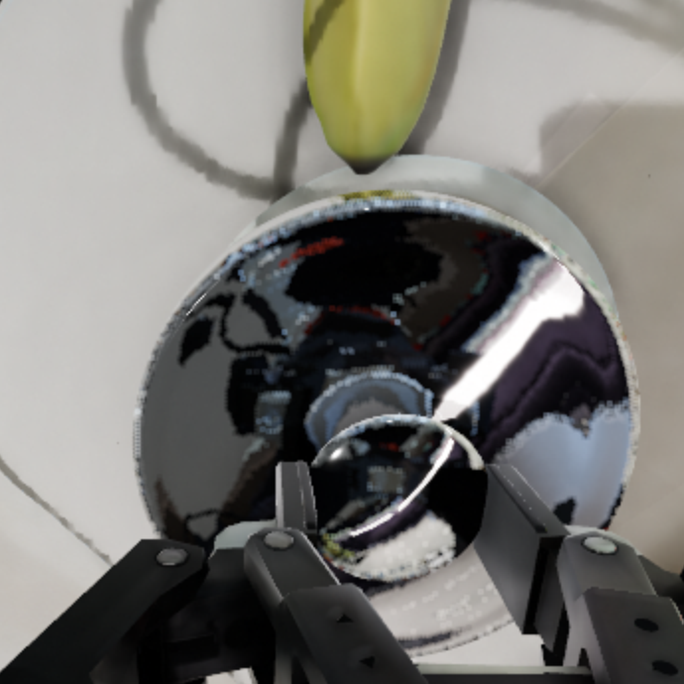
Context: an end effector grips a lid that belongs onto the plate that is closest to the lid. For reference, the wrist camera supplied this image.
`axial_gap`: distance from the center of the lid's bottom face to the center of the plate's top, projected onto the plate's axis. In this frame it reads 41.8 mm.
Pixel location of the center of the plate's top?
(401, 398)
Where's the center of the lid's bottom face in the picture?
(372, 440)
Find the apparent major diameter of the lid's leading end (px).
482
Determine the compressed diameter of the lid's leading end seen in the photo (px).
436
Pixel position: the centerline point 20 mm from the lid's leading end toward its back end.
(383, 470)
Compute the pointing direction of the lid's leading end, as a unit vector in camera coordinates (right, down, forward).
[0.04, -0.40, 0.91]
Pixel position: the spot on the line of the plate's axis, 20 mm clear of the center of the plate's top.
(418, 415)
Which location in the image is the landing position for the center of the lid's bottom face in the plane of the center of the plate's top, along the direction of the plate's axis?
(344, 400)
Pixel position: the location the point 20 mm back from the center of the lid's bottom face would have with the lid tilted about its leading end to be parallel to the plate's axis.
(390, 465)
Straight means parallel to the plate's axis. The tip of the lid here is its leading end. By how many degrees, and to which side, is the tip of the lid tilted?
5° to the right
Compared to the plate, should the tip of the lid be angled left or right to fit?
Left.
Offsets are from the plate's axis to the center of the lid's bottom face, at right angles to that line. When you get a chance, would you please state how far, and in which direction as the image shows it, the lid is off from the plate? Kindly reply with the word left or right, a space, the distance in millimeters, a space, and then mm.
left 19.2 mm
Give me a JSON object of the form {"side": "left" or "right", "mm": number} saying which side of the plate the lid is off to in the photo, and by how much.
{"side": "left", "mm": 19.2}
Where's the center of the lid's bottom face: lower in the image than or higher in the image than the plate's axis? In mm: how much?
0.6 mm lower
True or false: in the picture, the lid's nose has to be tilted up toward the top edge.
False
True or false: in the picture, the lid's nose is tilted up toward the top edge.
True
